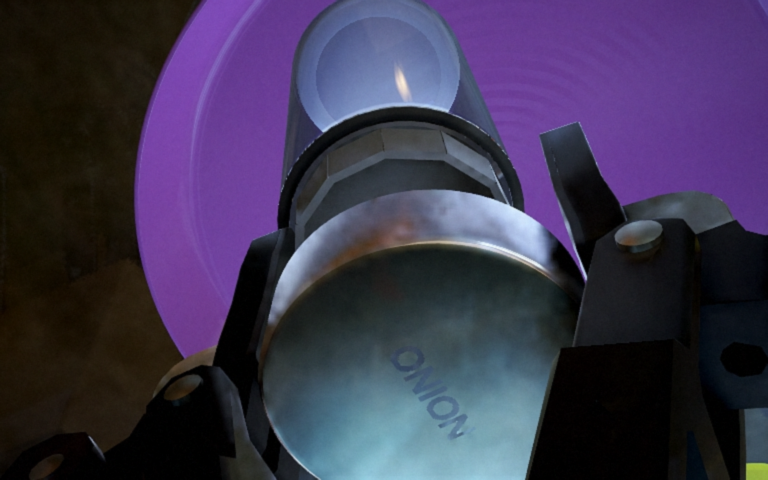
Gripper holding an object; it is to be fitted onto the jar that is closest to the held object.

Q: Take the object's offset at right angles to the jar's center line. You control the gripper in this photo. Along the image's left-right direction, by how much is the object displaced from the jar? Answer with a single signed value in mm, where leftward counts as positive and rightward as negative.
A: -1.6 mm

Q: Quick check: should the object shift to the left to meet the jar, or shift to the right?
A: It should shift to the left.

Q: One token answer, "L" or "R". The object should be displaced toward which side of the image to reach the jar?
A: L

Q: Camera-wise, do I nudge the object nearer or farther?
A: farther

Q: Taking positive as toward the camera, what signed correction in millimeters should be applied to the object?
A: -3.4 mm

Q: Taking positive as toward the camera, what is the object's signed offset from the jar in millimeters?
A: +3.4 mm

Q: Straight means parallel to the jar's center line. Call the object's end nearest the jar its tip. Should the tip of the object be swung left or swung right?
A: It should be swung left.

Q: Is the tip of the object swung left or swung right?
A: It's swung right.

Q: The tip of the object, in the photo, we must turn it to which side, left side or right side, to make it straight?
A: left
